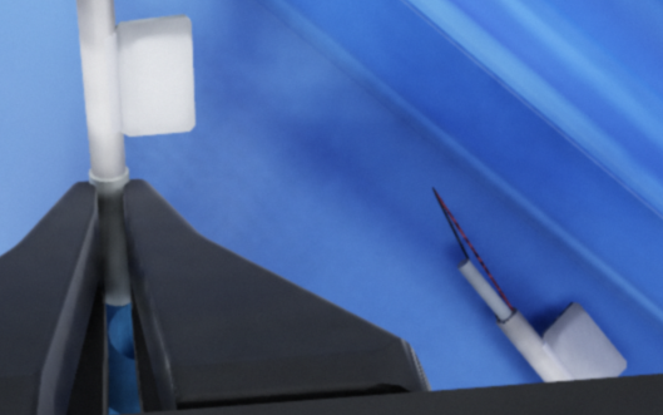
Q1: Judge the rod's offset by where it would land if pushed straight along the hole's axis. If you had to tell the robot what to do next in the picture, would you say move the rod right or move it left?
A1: I'd say move it right.
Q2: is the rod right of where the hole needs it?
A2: no
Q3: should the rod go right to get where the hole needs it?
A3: yes
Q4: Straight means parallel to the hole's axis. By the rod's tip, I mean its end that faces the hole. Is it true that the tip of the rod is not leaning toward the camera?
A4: No
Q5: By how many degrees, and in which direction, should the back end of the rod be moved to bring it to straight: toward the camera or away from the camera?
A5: 13°, toward the camera
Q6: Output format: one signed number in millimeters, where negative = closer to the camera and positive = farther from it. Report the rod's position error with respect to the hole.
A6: 3
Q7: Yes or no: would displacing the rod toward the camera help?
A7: Yes
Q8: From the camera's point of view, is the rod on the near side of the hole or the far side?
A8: The far side.
